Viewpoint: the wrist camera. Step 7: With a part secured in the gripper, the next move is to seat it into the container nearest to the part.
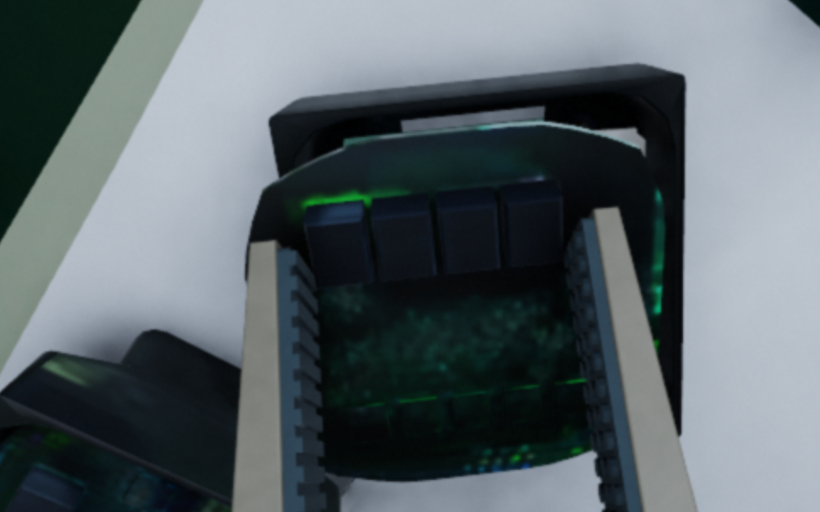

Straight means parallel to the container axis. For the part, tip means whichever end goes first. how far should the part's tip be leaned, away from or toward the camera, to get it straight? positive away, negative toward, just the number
+8°

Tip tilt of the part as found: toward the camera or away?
As found, the tip is tilted 8° toward the camera.

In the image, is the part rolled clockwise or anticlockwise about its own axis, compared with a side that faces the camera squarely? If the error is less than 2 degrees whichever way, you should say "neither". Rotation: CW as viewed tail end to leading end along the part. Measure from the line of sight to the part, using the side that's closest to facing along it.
Clockwise

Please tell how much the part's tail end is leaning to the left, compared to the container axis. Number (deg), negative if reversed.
0

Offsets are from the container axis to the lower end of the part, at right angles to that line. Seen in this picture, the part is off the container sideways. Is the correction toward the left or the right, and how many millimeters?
Toward the right, 7.9 mm

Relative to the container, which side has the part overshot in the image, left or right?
Left

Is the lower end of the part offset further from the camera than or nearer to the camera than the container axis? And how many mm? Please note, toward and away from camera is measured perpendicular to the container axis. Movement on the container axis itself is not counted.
4.0 mm nearer

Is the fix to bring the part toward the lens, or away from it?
Away from the lens, 4.0 mm.
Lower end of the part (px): (459, 297)
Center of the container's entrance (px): (494, 293)
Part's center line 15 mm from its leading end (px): (465, 339)
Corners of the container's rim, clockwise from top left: (277, 124), (677, 83), (674, 433), (340, 470)
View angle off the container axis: 26 degrees
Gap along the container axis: 7.1 mm
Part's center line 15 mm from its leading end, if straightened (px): (463, 330)
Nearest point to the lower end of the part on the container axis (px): (498, 307)
